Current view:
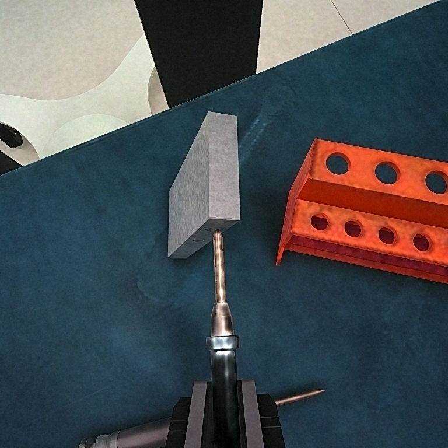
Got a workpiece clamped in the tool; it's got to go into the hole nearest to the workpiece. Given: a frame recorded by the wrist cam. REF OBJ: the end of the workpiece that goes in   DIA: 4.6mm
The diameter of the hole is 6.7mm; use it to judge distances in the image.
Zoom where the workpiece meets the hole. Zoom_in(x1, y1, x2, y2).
zoom_in(160, 190, 260, 290)
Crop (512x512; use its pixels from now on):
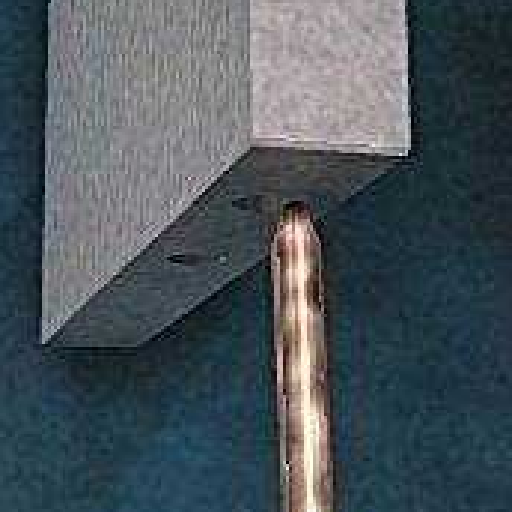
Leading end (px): [294, 204]
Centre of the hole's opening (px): [264, 203]
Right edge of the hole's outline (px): [299, 203]
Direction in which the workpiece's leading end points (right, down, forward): [-0.05, -0.94, 0.34]
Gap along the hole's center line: 2 mm
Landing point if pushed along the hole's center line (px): [293, 187]
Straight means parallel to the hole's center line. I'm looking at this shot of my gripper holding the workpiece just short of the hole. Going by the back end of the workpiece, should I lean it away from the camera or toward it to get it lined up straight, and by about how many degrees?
Away from the camera, 5°
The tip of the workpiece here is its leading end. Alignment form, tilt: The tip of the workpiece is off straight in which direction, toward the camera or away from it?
The tip is off straight by 5° away from the camera.
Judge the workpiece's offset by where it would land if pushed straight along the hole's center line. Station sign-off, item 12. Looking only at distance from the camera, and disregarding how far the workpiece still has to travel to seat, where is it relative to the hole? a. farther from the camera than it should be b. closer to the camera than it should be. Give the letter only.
b
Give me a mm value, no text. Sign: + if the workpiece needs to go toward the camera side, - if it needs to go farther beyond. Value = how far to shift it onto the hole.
-6
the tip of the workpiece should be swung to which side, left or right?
right
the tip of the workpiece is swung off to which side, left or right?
left
